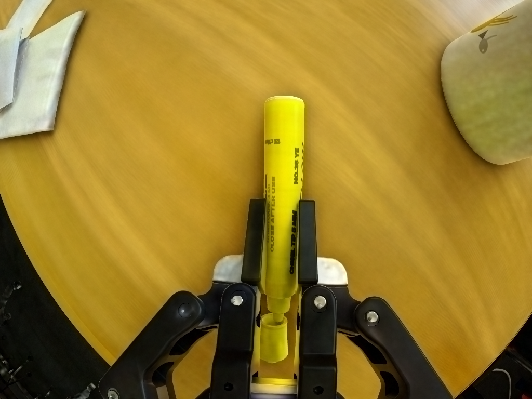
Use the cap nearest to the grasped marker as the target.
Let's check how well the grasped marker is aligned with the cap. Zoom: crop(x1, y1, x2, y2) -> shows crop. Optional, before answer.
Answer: crop(210, 250, 310, 350)
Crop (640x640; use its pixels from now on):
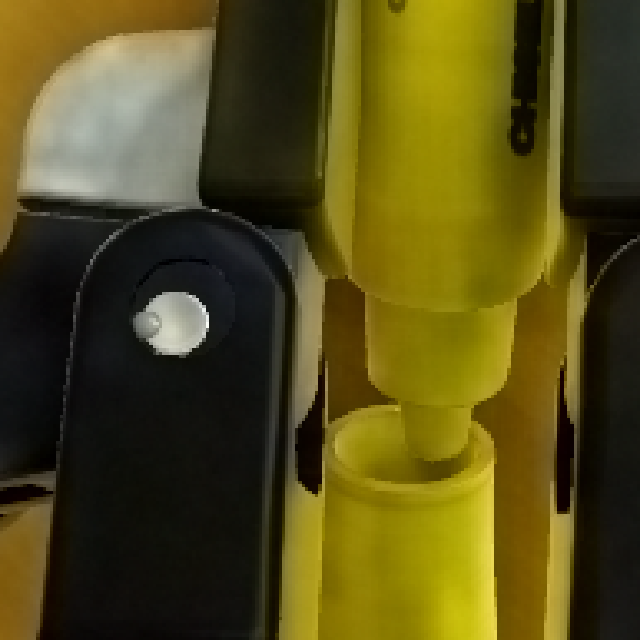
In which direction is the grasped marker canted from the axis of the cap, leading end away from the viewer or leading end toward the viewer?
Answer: Away
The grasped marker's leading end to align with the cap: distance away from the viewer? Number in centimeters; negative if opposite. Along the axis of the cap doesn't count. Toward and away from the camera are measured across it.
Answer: 0.5
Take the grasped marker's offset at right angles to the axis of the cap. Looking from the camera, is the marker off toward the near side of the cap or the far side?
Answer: Near side
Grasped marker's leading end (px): (433, 461)
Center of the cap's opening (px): (406, 445)
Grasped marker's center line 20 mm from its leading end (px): (443, 255)
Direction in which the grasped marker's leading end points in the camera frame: [-0.02, 0.99, 0.11]
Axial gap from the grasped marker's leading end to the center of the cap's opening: 0.2 cm
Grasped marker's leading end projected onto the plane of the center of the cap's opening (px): (432, 478)
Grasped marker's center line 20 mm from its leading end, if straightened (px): (443, 250)
